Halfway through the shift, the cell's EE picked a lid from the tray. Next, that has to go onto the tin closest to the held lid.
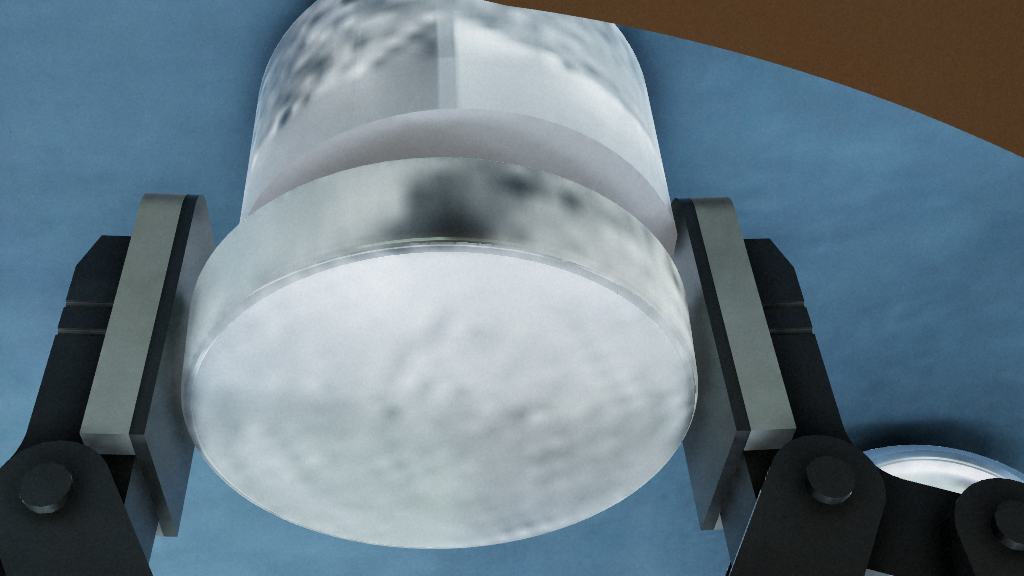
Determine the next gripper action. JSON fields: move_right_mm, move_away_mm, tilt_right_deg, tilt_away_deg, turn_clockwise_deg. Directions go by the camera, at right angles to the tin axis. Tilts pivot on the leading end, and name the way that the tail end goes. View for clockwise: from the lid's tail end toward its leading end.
{"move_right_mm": 2.5, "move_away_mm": 0.5, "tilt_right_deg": 0, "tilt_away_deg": -3, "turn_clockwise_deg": 0}
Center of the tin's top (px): (459, 288)
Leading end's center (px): (441, 341)
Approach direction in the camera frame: [-0.05, -0.71, 0.70]
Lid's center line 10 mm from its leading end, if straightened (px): (442, 403)
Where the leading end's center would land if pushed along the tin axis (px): (441, 286)
